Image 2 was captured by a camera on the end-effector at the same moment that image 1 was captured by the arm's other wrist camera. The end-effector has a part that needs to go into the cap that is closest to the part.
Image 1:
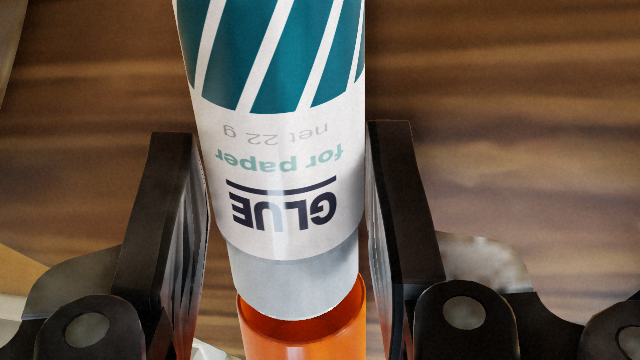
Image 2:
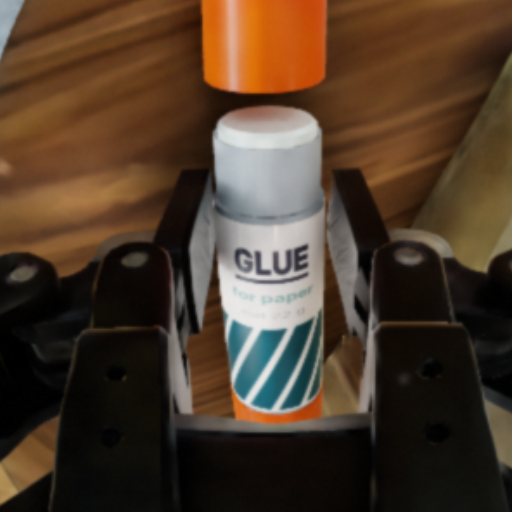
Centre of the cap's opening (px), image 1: (300, 292)
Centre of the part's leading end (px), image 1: (296, 277)
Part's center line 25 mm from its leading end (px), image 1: (286, 182)
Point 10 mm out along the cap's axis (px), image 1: (297, 258)
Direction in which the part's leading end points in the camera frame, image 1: [0.04, 0.75, 0.66]
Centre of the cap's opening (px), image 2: (265, 75)
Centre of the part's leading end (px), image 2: (267, 117)
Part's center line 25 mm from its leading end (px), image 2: (269, 217)
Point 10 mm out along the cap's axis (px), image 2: (265, 117)
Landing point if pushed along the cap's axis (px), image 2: (266, 80)
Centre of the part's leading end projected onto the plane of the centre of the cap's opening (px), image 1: (299, 306)

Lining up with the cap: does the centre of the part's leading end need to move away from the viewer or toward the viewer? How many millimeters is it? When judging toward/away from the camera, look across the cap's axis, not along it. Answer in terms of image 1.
Away, 4 mm

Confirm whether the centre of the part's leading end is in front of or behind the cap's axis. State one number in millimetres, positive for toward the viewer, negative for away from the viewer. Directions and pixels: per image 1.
4

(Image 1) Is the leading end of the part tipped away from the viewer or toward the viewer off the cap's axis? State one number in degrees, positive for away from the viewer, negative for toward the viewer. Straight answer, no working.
3

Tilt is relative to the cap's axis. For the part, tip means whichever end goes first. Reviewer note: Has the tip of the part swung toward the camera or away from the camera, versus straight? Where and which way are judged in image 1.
The tip has swung 3° away from the camera.

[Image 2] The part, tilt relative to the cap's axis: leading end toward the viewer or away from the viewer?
Away

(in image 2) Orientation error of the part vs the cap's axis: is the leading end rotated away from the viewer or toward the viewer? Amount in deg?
Away, 3°
